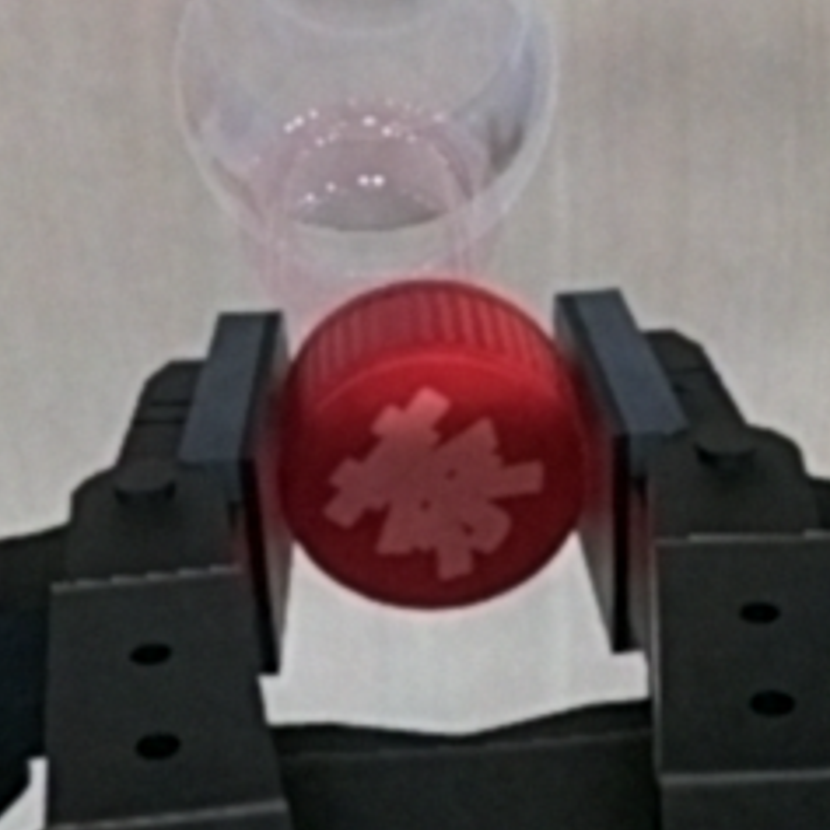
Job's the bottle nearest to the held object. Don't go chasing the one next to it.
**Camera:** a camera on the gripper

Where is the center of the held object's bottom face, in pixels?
(426, 412)
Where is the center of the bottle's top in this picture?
(371, 274)
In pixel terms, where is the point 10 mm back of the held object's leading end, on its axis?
(431, 459)
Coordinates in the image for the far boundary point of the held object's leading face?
(431, 536)
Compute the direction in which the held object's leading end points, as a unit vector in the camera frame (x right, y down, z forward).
[-0.02, -0.20, 0.98]
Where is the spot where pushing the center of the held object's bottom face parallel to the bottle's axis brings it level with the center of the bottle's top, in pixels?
(416, 278)
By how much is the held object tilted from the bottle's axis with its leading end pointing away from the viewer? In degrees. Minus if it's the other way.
6.6
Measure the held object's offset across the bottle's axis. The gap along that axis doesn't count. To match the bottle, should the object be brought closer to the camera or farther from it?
Closer
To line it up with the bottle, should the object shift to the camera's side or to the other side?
the camera's side
